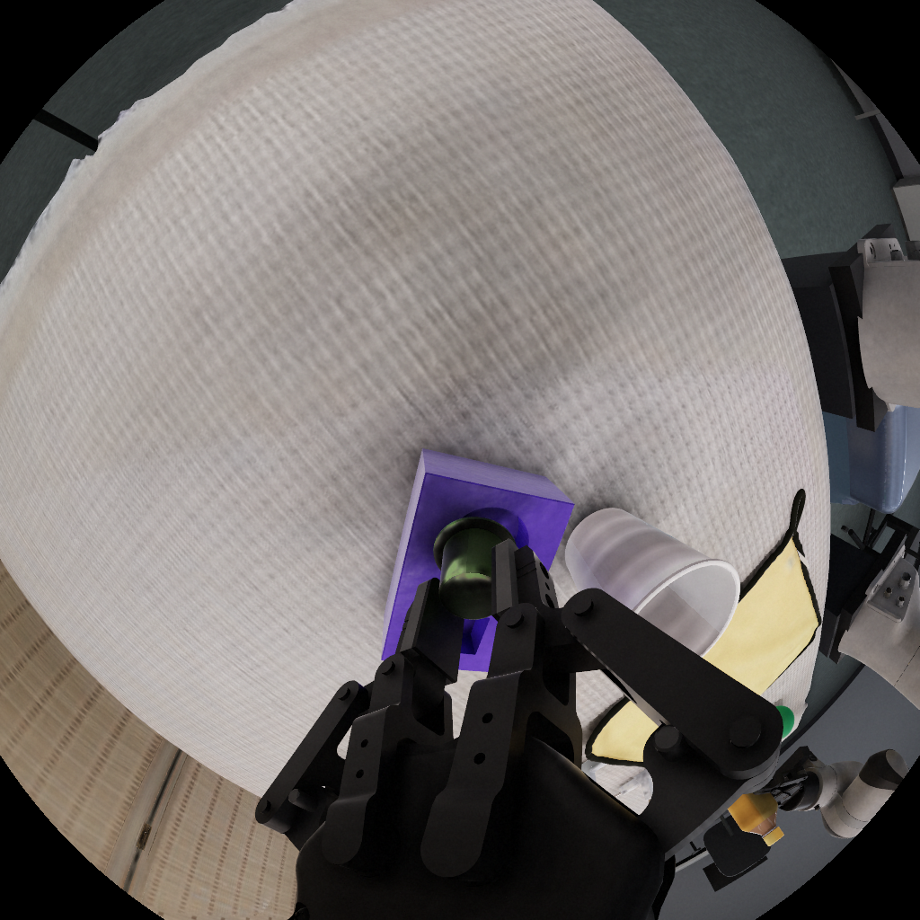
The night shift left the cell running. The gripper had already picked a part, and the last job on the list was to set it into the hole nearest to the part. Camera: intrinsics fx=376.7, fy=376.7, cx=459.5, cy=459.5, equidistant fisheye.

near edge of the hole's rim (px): [475, 510]
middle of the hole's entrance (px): [488, 546]

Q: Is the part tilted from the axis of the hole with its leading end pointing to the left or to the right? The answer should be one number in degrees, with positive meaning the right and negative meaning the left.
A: +13

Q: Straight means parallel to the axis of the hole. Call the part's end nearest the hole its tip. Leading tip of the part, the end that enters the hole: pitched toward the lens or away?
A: Toward the lens

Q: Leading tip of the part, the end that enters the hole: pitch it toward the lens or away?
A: Away
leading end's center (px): [475, 552]
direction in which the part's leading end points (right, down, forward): [0.07, -0.36, 0.93]

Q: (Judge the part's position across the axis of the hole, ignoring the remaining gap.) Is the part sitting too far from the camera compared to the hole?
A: No

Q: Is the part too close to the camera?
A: Yes.
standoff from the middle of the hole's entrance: 8 mm
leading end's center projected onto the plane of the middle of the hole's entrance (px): [472, 542]
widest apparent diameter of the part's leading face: 83 px
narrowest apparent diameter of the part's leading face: 67 px
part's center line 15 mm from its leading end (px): [473, 574]
